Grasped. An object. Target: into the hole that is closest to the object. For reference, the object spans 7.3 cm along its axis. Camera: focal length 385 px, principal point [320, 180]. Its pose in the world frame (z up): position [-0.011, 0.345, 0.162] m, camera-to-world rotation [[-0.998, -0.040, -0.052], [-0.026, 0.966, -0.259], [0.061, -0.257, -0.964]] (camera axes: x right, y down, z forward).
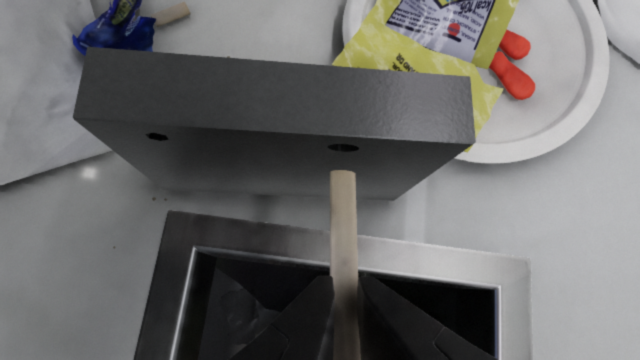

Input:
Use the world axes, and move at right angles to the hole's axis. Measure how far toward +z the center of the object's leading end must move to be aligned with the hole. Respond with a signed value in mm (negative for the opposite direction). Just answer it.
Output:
-1.1

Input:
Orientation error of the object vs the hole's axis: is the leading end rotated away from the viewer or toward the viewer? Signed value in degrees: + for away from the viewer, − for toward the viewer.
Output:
7

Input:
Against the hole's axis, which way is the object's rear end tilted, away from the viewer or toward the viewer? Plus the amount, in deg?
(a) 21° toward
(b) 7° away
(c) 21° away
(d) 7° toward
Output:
d

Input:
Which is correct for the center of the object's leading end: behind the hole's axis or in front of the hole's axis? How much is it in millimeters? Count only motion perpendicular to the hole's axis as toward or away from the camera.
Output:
in front, 1.1 mm

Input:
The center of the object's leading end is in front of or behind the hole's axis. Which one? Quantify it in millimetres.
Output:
in front, 1.1 mm

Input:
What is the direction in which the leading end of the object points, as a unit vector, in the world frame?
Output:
[0.01, -0.99, -0.13]

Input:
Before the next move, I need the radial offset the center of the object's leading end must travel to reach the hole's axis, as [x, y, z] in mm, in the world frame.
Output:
[-0.3, 0.0, -1.1]

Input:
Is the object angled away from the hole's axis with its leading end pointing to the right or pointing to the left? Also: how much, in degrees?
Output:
left, 1°

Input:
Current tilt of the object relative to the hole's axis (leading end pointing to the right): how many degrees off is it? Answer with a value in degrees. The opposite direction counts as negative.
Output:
-1
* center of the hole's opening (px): [343, 147]
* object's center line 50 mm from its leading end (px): [345, 342]
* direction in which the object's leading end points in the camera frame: [0.01, -0.93, 0.38]
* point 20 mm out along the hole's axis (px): [342, 207]

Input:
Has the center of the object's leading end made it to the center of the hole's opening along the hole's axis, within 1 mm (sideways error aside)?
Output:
no
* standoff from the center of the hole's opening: 9.0 mm
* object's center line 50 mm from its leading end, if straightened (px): [340, 341]
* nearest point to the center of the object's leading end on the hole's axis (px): [343, 174]
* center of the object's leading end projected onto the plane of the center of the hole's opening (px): [342, 146]
